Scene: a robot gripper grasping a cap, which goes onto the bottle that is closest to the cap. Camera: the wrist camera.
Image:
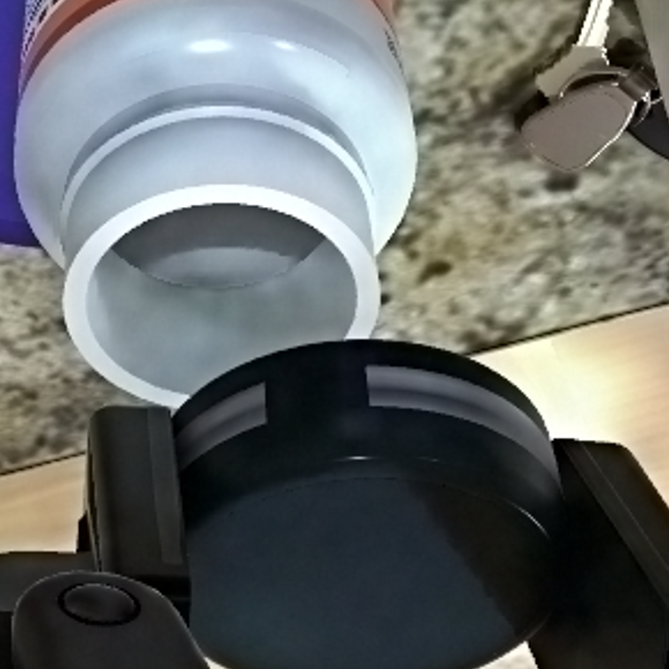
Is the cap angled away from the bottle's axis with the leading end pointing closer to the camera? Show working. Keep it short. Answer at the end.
Leading end at x=349, y=468
10 mm back along its center line: x=358, y=554
If it were straight, that would be at x=358, y=551
The difference has a component of 3.3 px farther from the camera
At about 6.65 px/mm, that's 3.3 / 6.65 = 0.5 mm
Its tail end leans asin(0.5 / 10) = 3° that way, so its leading end points closer to the camera
Final answer: Yes

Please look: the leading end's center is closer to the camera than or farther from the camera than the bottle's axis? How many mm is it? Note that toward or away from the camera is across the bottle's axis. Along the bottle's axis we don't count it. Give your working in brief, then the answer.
Leading end at x=349, y=468, bottle at x=221, y=305
Gap along the axis ≈ 31.2 mm
Pushed straight on, it lands at x=325, y=252
Its miss has a component of 45.2 px closer to the camera
Scale that way ≈ 6.43 px/mm
Offset = 45.2 / 6.43 = 7.0 mm
Final answer: Closer, 7.0 mm

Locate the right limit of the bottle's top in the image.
x=382, y=293

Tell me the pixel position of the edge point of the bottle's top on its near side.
x=208, y=184

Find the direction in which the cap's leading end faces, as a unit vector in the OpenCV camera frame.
[0.02, -0.69, 0.72]

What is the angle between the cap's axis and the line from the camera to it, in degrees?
53°

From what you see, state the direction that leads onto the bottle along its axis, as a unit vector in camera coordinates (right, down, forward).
[0.02, -0.65, 0.76]
